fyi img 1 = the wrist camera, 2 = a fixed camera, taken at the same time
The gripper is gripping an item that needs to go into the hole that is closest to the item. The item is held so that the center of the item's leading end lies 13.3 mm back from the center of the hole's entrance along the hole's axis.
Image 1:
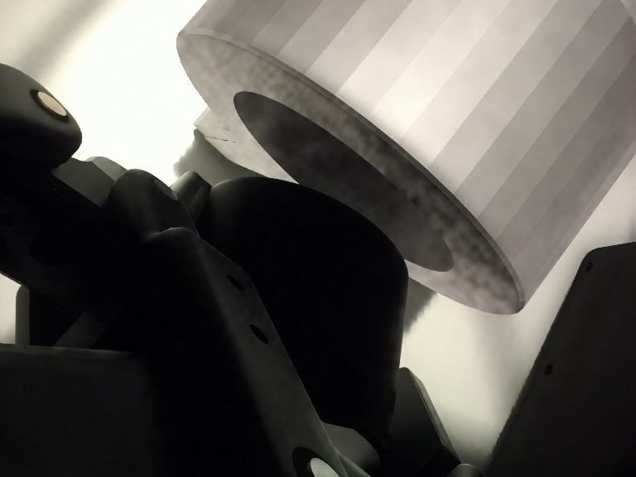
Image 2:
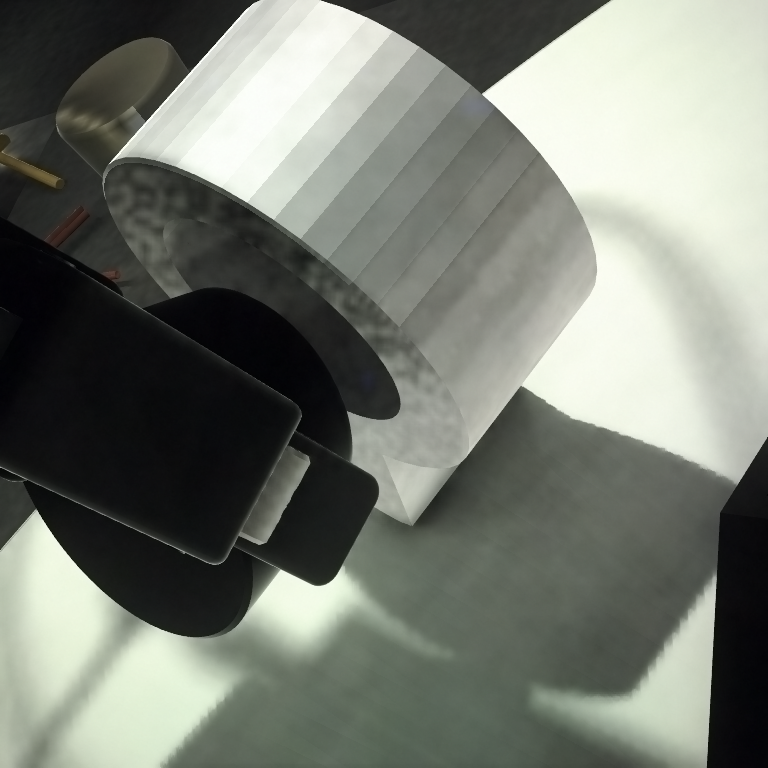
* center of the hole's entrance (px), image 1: (340, 186)
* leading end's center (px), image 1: (305, 243)
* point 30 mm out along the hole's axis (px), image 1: (250, 298)
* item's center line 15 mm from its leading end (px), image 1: (278, 302)
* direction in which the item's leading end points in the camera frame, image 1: [0.37, -0.81, 0.45]
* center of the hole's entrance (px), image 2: (280, 322)
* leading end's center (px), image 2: (261, 394)
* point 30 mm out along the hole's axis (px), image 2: (183, 439)
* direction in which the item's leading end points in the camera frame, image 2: [0.63, -0.49, 0.61]
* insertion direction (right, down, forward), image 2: [0.59, -0.75, 0.30]
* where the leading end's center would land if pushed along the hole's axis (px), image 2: (303, 342)
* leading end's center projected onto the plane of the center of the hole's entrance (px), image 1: (343, 196)
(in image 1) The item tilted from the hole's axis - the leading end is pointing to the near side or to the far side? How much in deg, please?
far side, 20 degrees
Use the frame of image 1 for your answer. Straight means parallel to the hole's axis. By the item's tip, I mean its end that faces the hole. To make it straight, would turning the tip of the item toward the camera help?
Yes
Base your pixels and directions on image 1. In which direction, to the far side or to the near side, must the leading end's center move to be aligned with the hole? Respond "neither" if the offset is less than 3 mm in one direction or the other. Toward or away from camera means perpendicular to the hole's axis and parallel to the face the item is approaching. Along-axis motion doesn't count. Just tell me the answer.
near side
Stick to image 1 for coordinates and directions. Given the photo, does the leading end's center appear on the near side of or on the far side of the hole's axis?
far side
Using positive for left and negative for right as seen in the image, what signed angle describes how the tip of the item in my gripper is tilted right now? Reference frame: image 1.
12°
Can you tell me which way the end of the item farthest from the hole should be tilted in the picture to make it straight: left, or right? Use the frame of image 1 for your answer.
Left
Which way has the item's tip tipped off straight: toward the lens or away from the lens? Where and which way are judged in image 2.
Away from the lens, by 20°.
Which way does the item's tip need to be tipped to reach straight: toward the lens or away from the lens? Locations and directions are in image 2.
Toward the lens, by 20°.
